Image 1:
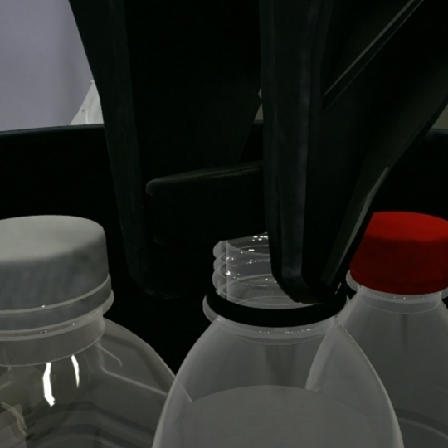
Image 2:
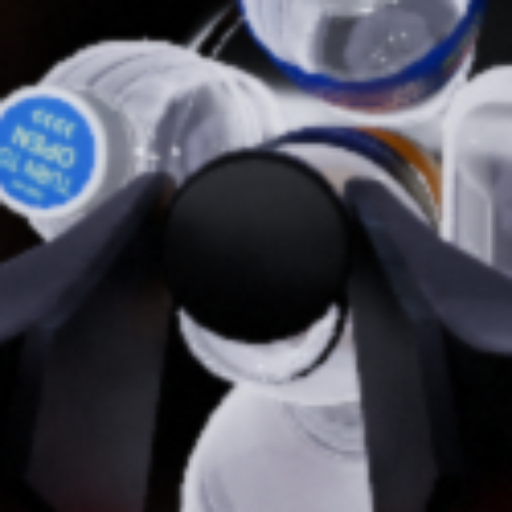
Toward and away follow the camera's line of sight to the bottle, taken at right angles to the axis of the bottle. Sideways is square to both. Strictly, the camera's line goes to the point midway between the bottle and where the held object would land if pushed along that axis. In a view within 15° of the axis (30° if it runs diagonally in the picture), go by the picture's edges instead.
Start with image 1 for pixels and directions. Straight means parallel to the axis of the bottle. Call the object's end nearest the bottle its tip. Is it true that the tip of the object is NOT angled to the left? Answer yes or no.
yes
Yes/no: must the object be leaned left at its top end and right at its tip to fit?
no
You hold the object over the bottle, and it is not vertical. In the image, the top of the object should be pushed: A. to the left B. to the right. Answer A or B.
B
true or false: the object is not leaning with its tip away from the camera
true
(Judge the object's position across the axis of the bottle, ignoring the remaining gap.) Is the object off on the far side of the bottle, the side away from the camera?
No
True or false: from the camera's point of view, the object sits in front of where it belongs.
True
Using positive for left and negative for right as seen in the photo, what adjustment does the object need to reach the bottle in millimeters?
-10 mm
